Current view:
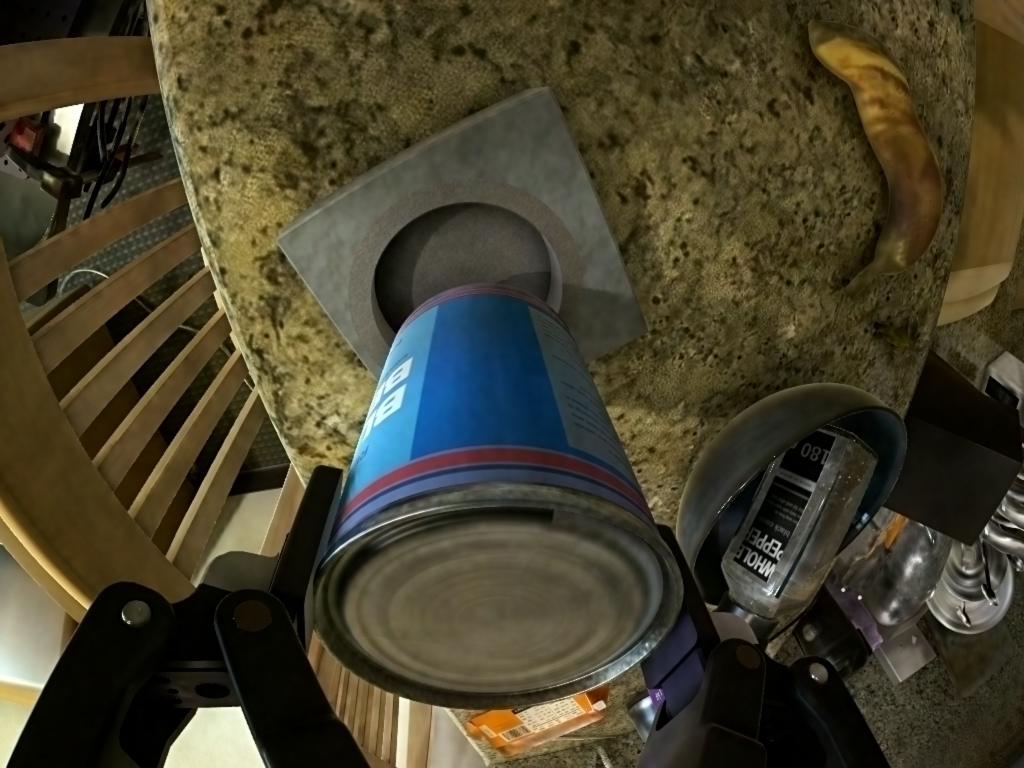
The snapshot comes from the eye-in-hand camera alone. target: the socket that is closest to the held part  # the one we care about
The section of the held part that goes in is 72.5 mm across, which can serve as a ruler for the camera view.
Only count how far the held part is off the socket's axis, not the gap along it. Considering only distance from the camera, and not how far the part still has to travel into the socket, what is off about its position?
It is too far from the camera
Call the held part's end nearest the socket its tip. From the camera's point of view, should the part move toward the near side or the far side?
Toward the near side.
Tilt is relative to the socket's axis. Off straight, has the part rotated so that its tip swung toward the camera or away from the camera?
Away from the camera
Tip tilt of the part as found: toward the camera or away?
As found, the tip is tilted 5° away from the camera.
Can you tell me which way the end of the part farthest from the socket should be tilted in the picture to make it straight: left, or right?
Right
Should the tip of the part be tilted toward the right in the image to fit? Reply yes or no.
no
